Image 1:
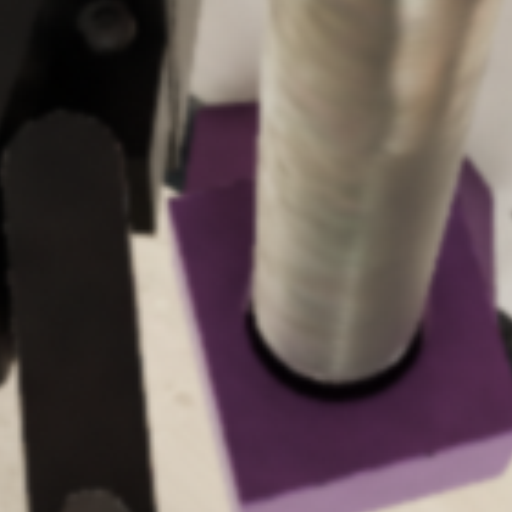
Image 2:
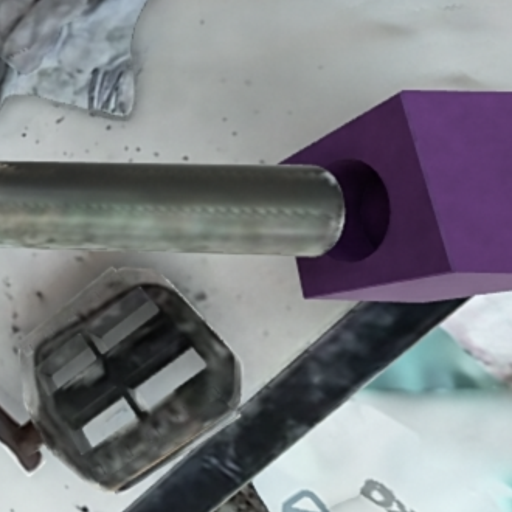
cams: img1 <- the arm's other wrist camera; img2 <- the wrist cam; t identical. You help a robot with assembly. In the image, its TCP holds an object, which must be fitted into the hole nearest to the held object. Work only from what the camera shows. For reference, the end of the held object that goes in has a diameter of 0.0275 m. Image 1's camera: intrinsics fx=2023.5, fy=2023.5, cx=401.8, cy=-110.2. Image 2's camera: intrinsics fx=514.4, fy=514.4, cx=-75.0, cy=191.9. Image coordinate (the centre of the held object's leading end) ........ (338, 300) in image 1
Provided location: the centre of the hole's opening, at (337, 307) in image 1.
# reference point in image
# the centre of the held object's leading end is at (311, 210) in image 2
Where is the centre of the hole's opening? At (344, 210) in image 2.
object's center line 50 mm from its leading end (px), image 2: (142, 207)
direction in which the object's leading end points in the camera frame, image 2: [1.00, 0.02, -0.07]
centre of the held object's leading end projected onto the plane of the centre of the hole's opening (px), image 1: (335, 318)
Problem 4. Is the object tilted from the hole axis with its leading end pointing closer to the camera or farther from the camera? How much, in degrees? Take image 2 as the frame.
closer, 2 degrees
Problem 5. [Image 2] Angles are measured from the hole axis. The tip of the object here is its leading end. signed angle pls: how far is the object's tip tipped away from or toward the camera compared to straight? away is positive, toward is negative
-2°
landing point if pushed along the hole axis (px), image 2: (349, 211)
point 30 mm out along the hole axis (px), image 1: (346, 255)
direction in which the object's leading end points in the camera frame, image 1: [-0.07, 0.49, 0.87]
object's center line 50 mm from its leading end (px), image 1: (354, 189)
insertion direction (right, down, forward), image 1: [-0.07, 0.46, 0.89]
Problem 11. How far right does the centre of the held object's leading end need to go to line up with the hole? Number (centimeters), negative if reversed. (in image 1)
+0.01
